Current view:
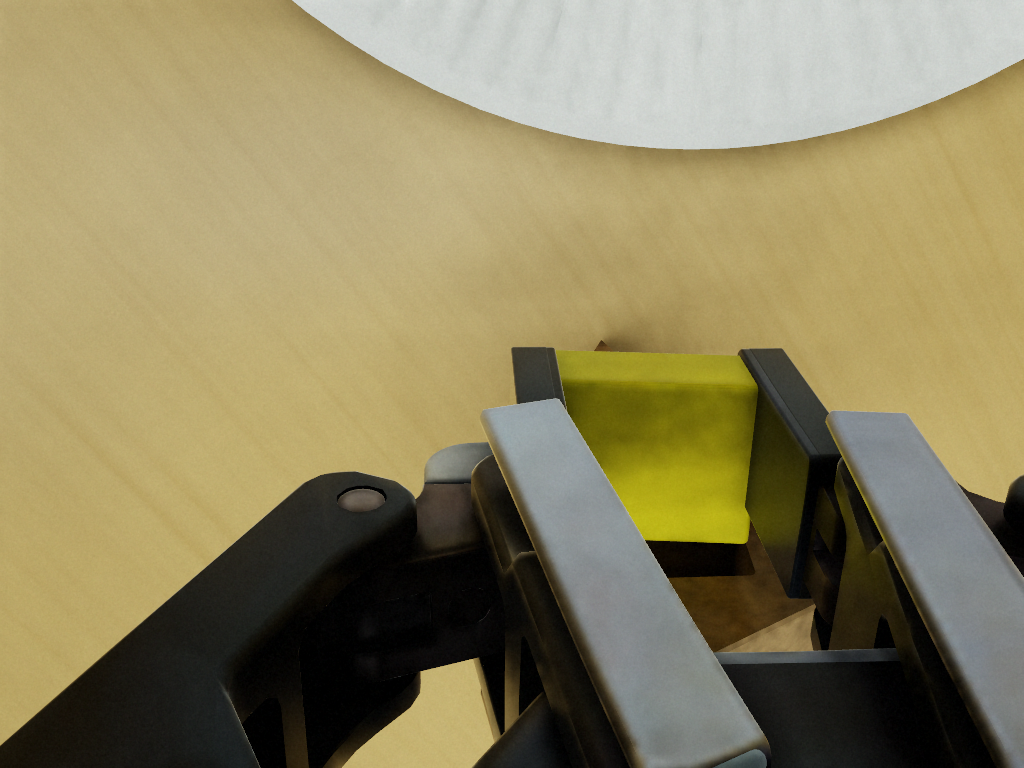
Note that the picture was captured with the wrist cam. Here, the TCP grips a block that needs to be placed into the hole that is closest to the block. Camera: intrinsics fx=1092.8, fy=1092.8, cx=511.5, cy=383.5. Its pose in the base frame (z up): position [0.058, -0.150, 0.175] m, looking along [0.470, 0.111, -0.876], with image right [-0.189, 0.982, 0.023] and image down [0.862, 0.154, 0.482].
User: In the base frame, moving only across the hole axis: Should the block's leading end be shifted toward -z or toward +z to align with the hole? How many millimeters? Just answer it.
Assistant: +z, 1 mm
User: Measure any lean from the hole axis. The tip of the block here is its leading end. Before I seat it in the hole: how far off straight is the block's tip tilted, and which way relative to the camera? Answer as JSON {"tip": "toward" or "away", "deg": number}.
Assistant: {"tip": "toward", "deg": 4.6}
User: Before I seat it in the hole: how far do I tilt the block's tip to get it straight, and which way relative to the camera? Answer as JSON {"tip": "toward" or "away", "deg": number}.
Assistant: {"tip": "away", "deg": 4.6}
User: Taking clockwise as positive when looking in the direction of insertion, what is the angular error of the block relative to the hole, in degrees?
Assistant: 4.0°
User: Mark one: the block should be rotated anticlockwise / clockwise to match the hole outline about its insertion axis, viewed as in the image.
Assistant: anticlockwise
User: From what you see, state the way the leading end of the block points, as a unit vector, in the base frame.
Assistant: [0.98, 0.17, 0.08]
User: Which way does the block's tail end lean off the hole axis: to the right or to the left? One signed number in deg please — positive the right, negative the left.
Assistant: 1.3
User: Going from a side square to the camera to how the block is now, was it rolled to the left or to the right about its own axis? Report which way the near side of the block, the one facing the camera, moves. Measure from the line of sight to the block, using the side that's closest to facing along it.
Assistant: Right
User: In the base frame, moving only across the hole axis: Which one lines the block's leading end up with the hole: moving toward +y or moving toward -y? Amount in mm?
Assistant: +y, 1 mm
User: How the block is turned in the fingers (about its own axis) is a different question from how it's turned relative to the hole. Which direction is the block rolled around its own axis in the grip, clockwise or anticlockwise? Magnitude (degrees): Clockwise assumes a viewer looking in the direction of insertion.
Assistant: Clockwise, 5.6 degrees
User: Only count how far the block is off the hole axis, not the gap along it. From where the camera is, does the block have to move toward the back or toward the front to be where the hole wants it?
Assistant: front
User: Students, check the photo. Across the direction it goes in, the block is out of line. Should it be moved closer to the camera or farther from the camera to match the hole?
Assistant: Closer
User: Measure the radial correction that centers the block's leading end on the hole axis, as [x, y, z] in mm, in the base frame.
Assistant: [-0.1, 0.5, 0.9]
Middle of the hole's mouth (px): [645, 551]
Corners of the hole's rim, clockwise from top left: [540, 528], [738, 522], [756, 575], [544, 581]
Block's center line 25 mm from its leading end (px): [652, 379]
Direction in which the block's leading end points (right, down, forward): [-0.01, 0.91, 0.41]
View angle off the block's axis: 58.7 degrees
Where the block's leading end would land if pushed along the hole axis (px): [641, 548]
